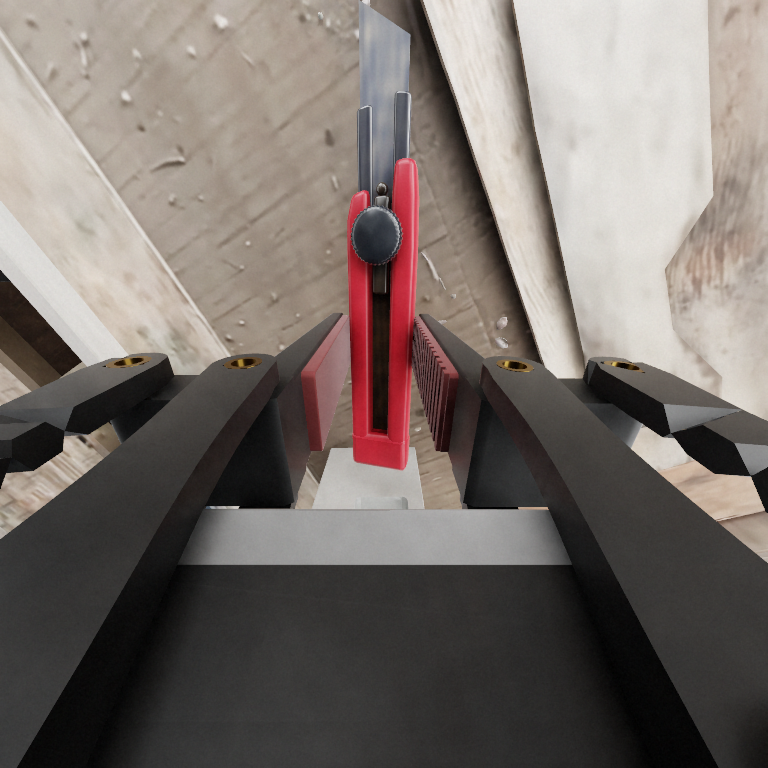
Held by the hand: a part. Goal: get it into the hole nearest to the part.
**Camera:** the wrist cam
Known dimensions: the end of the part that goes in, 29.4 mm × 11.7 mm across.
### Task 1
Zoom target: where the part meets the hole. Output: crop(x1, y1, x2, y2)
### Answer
crop(230, 220, 580, 570)
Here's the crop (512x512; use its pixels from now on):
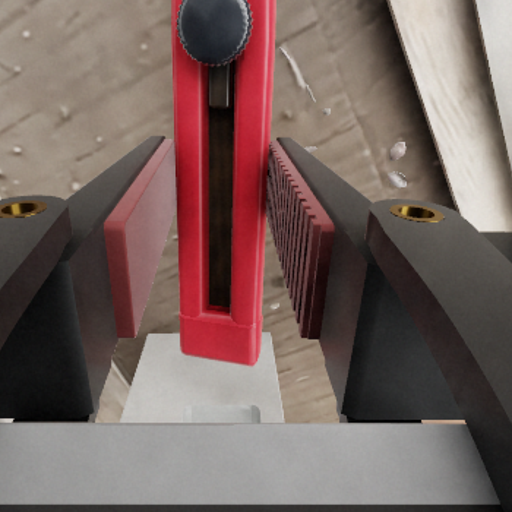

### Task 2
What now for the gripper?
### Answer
Roll the part 15° counterclockwise, as seen from its rear end. Shift the part 4.8 mm toward the camera. Then guide it straight in.

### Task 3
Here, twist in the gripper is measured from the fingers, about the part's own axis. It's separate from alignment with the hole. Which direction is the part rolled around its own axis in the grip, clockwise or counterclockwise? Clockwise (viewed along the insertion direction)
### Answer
clockwise

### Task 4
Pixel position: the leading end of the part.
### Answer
(220, 354)

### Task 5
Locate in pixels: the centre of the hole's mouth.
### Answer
(221, 417)

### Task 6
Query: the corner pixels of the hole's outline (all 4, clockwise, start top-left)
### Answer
(183, 405), (259, 404), (261, 430), (179, 431)

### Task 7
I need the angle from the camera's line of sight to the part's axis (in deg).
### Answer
54°

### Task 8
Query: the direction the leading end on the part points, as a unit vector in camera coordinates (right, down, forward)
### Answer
[-0.01, 0.94, 0.34]

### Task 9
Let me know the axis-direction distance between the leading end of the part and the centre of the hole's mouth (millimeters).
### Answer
25.6 mm

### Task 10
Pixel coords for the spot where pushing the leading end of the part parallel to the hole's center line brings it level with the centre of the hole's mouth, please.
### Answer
(221, 407)

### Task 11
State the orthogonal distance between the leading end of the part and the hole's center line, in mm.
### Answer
4.8 mm
